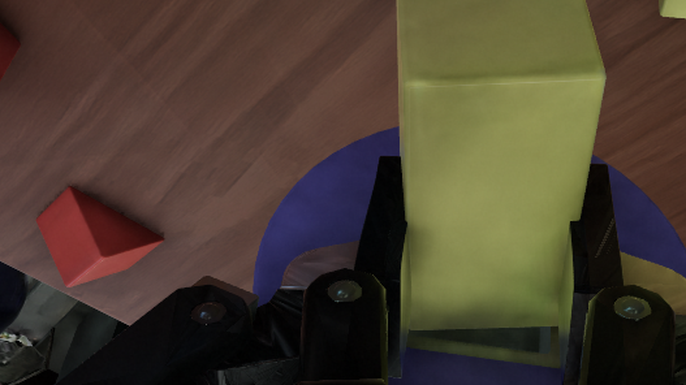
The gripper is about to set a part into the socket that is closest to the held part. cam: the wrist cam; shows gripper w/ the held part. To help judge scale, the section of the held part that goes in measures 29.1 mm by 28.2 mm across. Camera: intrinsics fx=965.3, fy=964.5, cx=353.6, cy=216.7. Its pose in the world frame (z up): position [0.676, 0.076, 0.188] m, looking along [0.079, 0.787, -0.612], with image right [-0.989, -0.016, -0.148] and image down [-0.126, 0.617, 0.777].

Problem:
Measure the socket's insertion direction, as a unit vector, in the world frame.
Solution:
[0.00, 1.00, 0.00]
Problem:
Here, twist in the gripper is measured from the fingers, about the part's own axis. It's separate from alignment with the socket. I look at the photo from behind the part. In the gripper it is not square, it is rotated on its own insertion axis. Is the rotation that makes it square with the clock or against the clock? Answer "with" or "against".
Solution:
with
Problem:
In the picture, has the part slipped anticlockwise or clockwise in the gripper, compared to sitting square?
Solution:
anticlockwise
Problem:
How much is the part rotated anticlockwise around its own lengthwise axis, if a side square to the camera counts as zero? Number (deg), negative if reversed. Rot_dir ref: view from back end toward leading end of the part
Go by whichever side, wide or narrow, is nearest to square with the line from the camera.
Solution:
8
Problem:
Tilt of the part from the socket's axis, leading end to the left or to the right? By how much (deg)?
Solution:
5 deg right
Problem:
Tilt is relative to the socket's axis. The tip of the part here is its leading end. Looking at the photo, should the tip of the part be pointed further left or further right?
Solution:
It should be pointed further left.
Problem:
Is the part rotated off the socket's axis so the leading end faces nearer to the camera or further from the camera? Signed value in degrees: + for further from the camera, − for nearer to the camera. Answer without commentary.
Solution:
-2
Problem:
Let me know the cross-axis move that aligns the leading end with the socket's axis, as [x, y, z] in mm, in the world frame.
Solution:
[-0.4, 0.0, 0.0]
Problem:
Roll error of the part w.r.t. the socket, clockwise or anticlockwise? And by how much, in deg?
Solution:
9 deg anticlockwise
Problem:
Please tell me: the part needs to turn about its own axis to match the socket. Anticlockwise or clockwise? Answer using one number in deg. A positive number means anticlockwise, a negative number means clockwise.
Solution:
-9
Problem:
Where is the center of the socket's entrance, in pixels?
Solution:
(477, 278)
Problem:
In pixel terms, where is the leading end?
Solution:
(476, 268)
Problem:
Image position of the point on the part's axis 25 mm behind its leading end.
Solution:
(483, 179)
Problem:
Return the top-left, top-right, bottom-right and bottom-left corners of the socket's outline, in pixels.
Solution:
(411, 211), (552, 228), (550, 354), (394, 334)
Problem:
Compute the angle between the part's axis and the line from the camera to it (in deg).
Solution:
38
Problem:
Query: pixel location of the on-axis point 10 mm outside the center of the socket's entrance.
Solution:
(483, 248)
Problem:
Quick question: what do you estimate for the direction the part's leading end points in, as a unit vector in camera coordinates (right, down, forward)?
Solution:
[0.05, 0.66, 0.75]
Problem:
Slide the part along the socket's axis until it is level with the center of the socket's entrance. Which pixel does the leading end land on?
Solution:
(474, 278)
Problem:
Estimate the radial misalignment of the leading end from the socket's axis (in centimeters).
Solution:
0.04
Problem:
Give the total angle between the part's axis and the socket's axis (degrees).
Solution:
5
